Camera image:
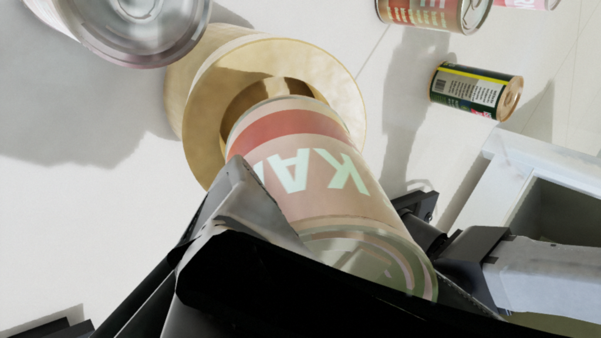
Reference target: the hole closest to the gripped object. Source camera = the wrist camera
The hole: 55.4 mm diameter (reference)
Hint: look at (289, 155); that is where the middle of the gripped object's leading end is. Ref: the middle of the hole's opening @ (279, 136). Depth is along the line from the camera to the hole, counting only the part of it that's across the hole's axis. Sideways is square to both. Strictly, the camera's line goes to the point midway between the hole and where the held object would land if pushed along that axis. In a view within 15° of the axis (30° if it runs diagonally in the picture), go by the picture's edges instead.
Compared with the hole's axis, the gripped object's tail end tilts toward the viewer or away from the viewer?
away

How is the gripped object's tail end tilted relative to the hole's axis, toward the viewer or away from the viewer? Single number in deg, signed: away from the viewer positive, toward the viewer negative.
3

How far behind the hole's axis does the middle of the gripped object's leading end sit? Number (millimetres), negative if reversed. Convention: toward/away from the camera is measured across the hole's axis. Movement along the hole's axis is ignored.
2.4

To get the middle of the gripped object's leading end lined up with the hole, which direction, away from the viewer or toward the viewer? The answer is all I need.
toward

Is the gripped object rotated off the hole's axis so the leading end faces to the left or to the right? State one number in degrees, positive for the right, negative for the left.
8

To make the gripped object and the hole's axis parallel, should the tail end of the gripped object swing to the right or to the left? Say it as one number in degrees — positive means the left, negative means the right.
-8
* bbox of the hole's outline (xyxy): [219, 76, 335, 190]
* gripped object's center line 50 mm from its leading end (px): (306, 231)
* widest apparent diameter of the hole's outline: 118 px
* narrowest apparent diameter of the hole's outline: 111 px
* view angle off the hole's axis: 20°
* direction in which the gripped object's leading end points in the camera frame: [-0.13, -0.49, 0.86]
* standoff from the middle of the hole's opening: 19.4 mm
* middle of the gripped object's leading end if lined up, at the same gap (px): (287, 150)
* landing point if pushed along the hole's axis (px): (281, 141)
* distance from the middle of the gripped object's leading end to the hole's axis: 2.4 mm
